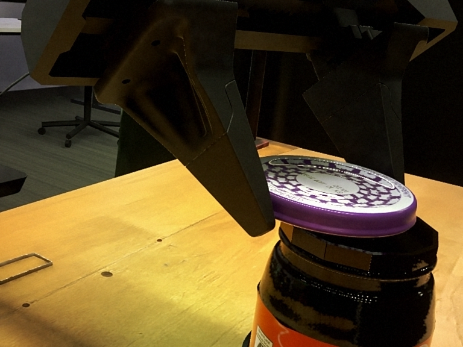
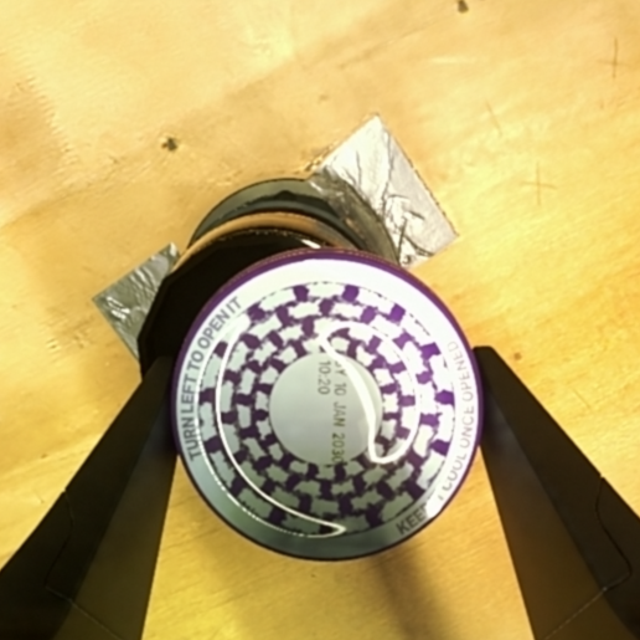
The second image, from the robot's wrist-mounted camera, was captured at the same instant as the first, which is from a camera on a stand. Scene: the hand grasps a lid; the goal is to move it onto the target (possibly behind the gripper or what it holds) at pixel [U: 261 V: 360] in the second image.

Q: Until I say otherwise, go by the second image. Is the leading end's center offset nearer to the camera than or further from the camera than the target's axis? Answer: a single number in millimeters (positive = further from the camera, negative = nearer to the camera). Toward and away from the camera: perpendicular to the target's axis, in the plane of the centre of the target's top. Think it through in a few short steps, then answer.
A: The second image: leading end at [325, 398], target at [261, 360]
The first image: leading end at [324, 199], target at [359, 221]
Let g be the gap along the axis, d the offset away from the second image's camera, and s the offset to the right in the second image
s ≈ 15.6 mm
In the second image it looks 3.3 mm out along the axis: 0.27 g + 0.94 d - 0.21 s = 3.3
In the first image it looks 5.4 mm out along the axis: 0.94 g + 0.24 d - 0.23 s = 5.4
Solving: g = 8.4 mm, d = 4.6 mm
=> 4.6
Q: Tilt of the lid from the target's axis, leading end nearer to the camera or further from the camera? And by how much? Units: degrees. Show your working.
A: If it were straight, the lid would be seen about 19° from end-on
It's seen about 18° from end-on
Its rear end leans 19 - 18 = 1° nearer to the camera, so its leading end points further from the camera
=> 1° further
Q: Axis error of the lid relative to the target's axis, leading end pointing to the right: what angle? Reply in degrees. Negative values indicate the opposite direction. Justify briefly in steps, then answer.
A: Leading end at [325, 398]
10 mm back along its center line: [326, 414]
If it were straight, that would be at [326, 415]
The difference has a component of 0.6 px to the left
At about 4.92 px/mm, that's 0.6 / 4.92 = 0.1 mm
Its rear end leans asin(0.1 / 10) = 1° that way, so its leading end points to the right
=> 1
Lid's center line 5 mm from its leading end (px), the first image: [326, 187]
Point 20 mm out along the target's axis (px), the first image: [369, 172]
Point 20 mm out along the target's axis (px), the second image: [252, 386]
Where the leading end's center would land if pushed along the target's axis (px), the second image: [324, 386]
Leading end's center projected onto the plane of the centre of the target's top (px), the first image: [320, 220]
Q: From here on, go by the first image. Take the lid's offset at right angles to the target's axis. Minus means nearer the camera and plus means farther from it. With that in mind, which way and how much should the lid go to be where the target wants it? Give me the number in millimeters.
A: +7.0 mm
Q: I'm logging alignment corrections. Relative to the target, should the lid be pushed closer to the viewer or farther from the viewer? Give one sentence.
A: It should be pushed farther from the viewer.
